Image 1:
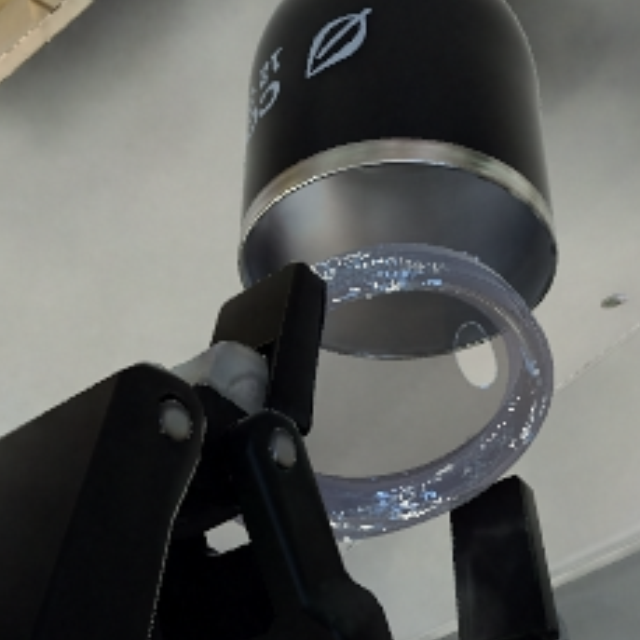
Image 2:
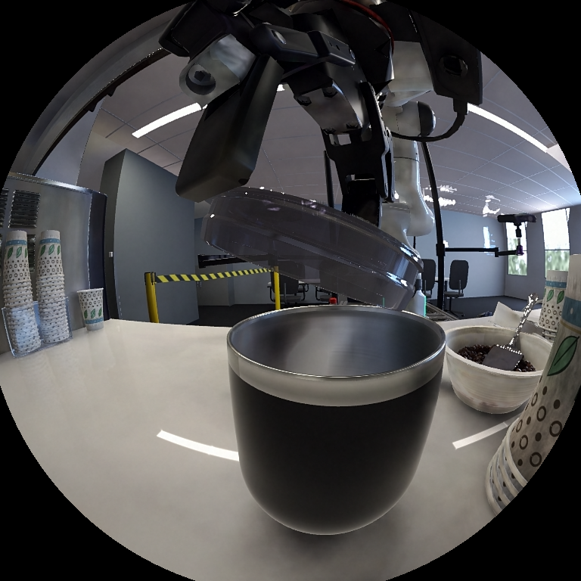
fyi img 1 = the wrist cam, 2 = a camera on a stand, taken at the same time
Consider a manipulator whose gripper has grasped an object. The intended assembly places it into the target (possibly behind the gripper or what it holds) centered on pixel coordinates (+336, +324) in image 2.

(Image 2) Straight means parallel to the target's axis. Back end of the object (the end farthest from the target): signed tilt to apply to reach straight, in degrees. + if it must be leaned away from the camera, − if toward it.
2°

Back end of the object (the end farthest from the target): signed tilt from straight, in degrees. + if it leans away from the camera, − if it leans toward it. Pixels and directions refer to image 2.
-2°

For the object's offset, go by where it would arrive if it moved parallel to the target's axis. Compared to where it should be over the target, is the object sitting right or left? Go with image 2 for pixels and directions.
left

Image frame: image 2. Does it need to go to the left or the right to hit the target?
right

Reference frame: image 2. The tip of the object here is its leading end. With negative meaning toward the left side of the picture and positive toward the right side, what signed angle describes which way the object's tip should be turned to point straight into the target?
+22°

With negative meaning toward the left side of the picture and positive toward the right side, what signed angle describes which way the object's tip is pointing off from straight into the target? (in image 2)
-22°

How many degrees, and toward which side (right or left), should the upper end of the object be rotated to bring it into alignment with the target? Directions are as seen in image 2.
22° to the left
